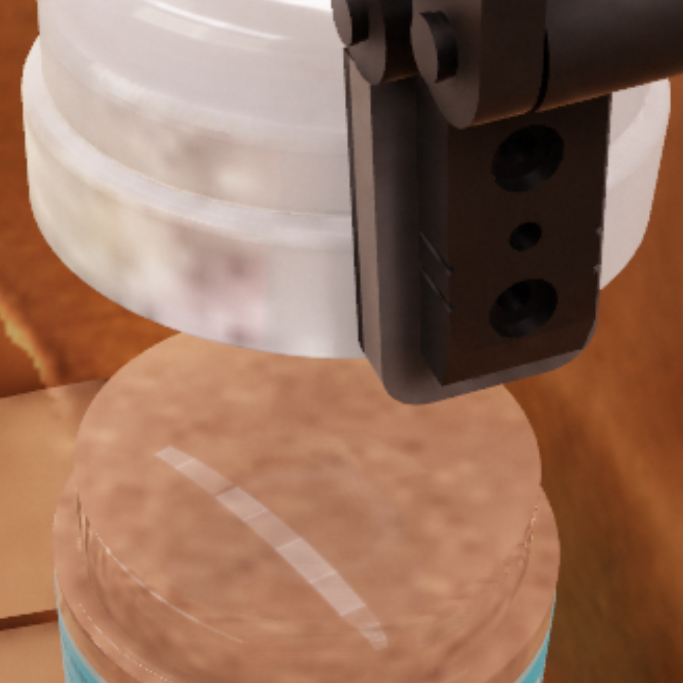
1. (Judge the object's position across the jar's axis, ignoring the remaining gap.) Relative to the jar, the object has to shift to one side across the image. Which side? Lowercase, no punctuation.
left

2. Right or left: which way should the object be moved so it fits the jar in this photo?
left

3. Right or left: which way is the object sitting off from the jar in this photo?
right
